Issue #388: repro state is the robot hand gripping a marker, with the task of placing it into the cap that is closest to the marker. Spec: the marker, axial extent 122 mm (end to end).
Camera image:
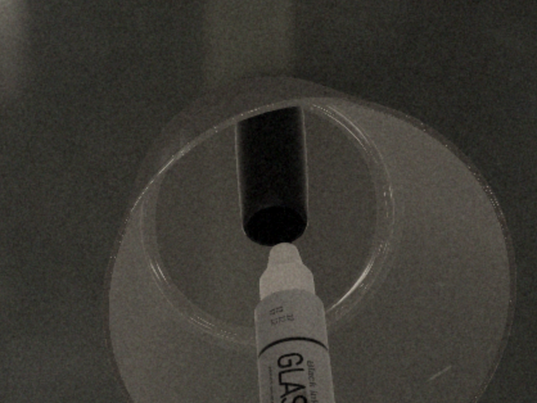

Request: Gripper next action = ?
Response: It's lined up and straight, so push it straight in.
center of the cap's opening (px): (275, 225)
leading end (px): (281, 231)
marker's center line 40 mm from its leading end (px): (294, 368)
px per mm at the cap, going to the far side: 2.8
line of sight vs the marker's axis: 47°
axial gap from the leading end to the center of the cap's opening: 2.6 mm
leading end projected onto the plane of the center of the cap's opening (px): (281, 223)
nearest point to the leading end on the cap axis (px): (275, 233)
